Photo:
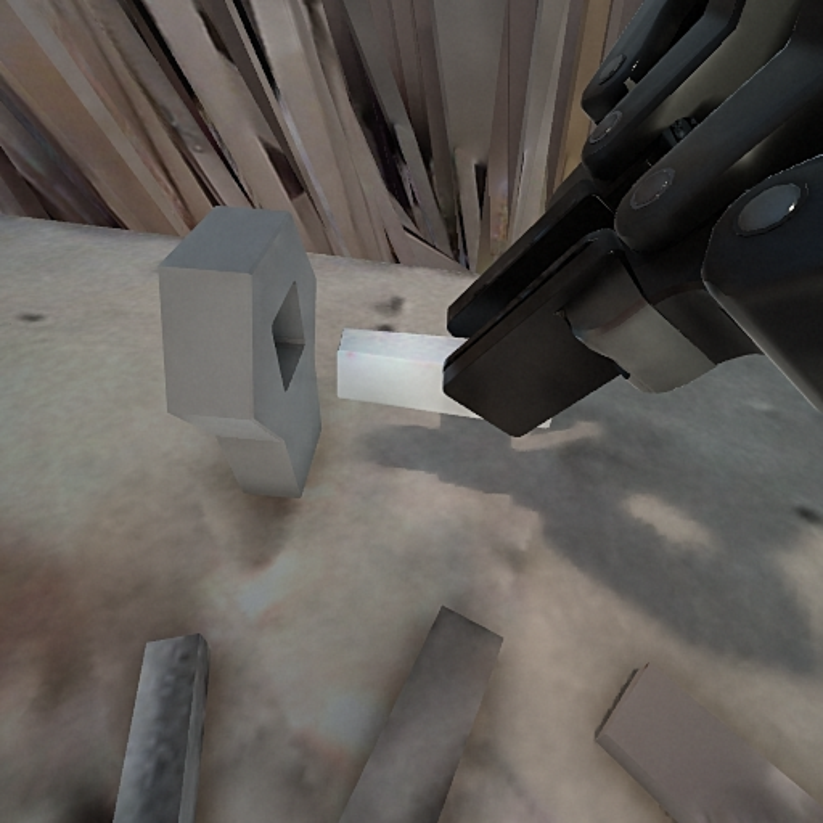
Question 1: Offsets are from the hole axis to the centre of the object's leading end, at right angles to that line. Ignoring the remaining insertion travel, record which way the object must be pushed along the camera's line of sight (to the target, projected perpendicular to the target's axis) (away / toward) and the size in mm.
Toward, 4 mm

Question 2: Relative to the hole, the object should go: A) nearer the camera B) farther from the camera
A

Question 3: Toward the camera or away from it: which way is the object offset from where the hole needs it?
Away

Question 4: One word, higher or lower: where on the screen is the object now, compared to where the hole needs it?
lower

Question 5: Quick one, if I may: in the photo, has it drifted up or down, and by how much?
Down, 4 mm

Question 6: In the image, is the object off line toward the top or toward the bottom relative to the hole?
Toward the bottom
